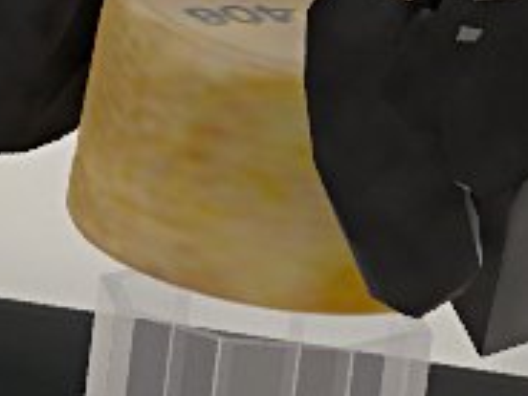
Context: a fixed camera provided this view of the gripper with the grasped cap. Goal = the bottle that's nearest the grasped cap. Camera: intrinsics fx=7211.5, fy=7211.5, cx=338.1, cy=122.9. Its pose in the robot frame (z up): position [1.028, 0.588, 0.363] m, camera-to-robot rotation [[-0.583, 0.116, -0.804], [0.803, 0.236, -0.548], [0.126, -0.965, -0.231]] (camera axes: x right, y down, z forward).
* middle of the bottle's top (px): (264,302)
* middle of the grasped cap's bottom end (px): (270,240)
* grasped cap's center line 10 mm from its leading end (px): (293,106)
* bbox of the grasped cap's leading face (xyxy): [66, 164, 474, 318]
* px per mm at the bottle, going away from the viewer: 3.7
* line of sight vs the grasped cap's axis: 71 deg
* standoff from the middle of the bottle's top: 3.2 mm
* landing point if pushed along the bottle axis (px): (264,284)
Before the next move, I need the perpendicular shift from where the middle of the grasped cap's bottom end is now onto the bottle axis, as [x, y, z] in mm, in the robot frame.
[4.1, 3.0, 0.0]
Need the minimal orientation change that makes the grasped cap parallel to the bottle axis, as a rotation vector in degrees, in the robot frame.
[5, -3, 0]
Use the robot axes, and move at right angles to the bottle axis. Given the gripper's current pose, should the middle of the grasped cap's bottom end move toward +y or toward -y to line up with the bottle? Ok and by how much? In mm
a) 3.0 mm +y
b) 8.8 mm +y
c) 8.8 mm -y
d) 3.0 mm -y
a
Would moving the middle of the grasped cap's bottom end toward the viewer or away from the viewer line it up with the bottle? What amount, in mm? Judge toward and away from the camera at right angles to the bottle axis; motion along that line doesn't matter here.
5.1 mm toward
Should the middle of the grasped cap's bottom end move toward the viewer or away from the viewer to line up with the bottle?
toward
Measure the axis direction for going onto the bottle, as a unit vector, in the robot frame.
[0.00, 0.00, -1.00]
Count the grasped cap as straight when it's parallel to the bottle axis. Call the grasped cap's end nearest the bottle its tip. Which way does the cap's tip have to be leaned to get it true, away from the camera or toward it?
Toward
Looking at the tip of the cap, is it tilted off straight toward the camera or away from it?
Away
